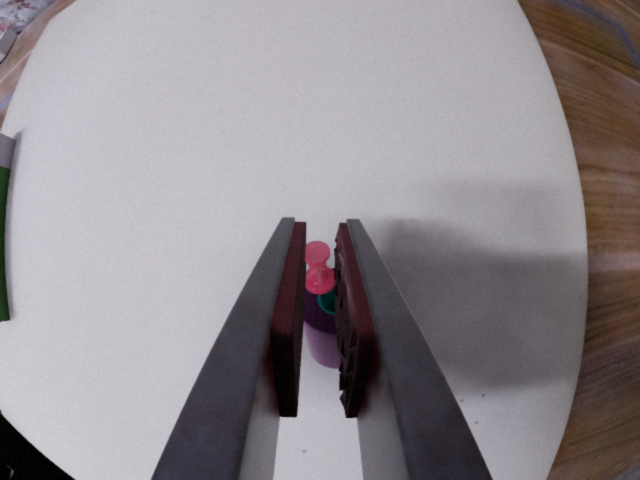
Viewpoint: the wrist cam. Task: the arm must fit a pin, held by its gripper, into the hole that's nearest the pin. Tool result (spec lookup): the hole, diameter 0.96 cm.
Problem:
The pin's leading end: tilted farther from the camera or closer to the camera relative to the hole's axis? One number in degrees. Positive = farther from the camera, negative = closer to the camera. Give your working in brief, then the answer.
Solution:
Leading end at (322, 300)
20 mm back along its center line: (316, 260)
If it were straight, that would be at (318, 259)
The difference has a component of 0.1 px closer to the camera
At about 3.09 px/mm, that's 0.1 / 3.09 = 0.0 mm
Its rear end leans asin(0.0 / 20) = 0° that way
Answer: 0

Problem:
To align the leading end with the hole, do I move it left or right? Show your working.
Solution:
Leading end at (322, 300), hole at (335, 298)
Gap along the axis ≈ 1.3 mm
Pushed straight in, it lands at (322, 302)
Its miss has a component of 13.0 px left
Scale that way ≈ 3.21 px/mm
Offset = 13.0 / 3.21 = 4.0 mm
Answer: Right

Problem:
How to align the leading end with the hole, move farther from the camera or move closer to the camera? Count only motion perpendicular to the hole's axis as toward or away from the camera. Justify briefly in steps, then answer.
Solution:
Leading end at (322, 300), hole at (335, 298)
Gap along the axis ≈ 1.3 mm
Pushed straight in, it lands at (322, 302)
Its miss has a component of 2.8 px closer to the camera
Scale that way ≈ 2.74 px/mm
Offset = 2.8 / 2.74 = 1.0 mm
Answer: Farther
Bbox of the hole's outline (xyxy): [320, 285, 350, 312]
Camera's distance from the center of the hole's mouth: 9.0 cm
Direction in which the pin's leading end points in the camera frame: [0.08, 0.67, 0.73]
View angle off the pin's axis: 31 deg
